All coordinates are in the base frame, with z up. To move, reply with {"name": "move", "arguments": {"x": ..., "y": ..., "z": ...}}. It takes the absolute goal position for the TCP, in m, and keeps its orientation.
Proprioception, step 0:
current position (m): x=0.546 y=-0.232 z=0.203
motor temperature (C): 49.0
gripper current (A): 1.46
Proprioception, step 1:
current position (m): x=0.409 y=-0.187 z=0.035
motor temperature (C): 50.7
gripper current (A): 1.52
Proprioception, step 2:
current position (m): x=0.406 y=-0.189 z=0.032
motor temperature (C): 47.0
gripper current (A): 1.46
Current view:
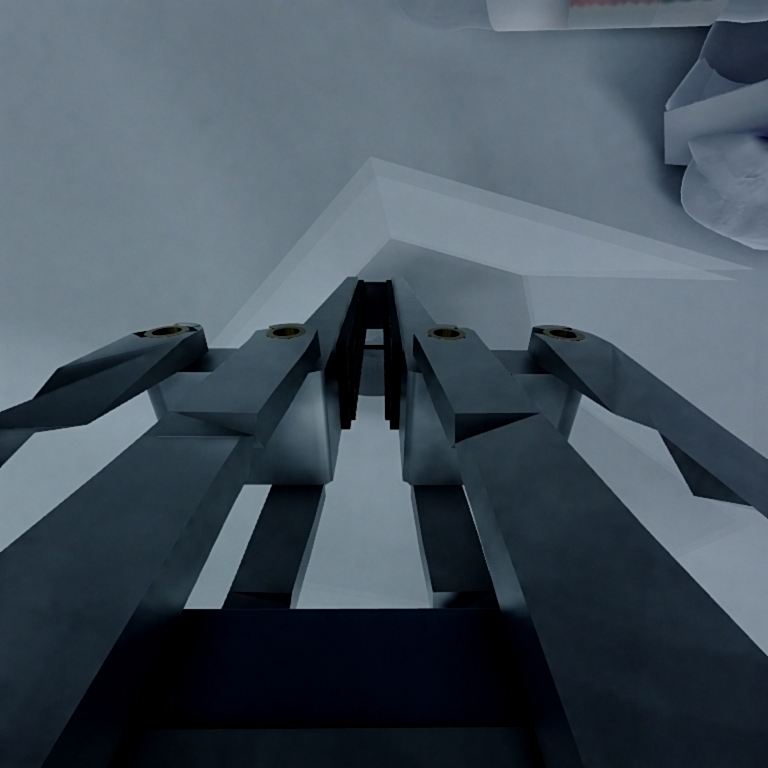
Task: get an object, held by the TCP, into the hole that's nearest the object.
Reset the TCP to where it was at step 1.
{"name": "move", "arguments": {"x": 0.409, "y": -0.187, "z": 0.035}}
